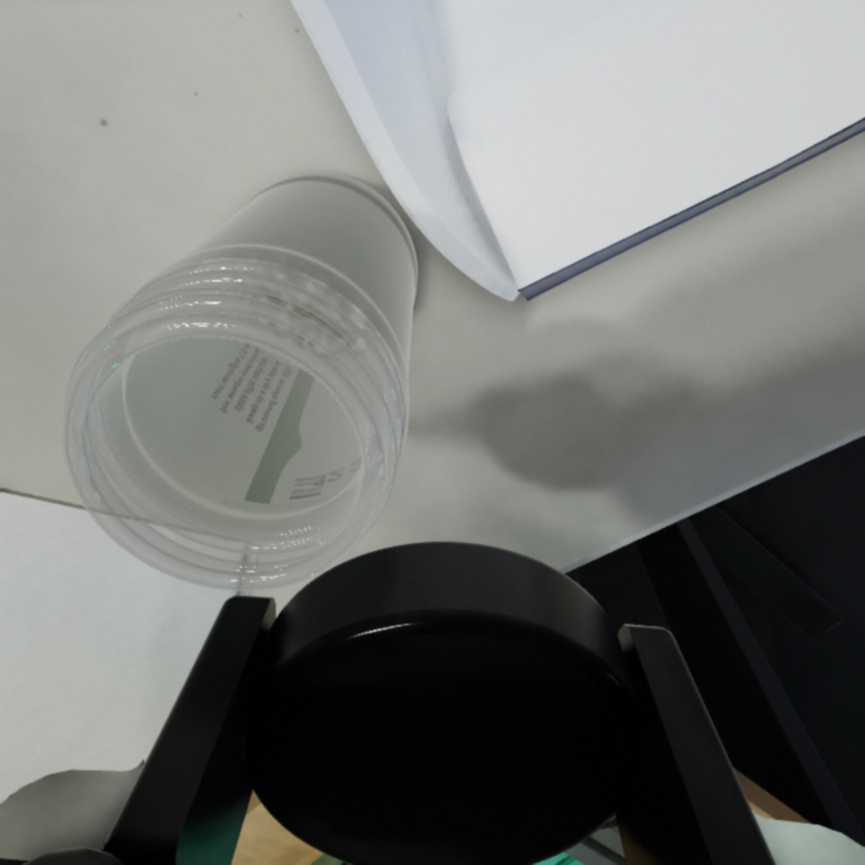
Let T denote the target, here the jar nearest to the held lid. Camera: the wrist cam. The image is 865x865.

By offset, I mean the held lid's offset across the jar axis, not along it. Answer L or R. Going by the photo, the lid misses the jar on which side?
R
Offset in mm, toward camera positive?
-21.6 mm
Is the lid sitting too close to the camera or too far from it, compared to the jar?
Too far
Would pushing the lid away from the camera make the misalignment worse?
Yes
